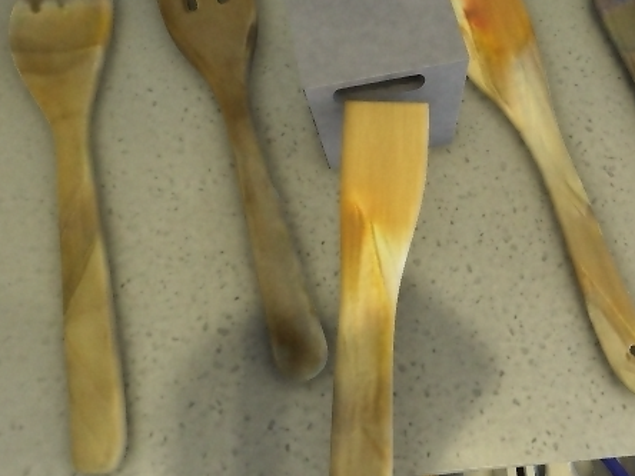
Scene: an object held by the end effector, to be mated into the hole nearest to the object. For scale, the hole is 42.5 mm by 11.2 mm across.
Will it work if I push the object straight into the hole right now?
Not yet. Swing the object's back end 14° to the right and 3° away from the viewer, pivoting on its leading end. Shift the object 1.7 mm to the left and 2.6 mm toward the viewer. Then slide it straight in.
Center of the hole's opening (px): (379, 89)
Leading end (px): (386, 102)
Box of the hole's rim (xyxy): [333, 74, 425, 103]
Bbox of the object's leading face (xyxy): [344, 97, 428, 107]
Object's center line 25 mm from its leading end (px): (385, 151)
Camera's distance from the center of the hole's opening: 21.9 cm
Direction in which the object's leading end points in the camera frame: [-0.01, -0.95, 0.33]
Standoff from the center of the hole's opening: 6.0 mm
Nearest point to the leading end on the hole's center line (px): (382, 100)
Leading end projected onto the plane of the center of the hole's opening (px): (383, 91)
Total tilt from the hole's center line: 14°
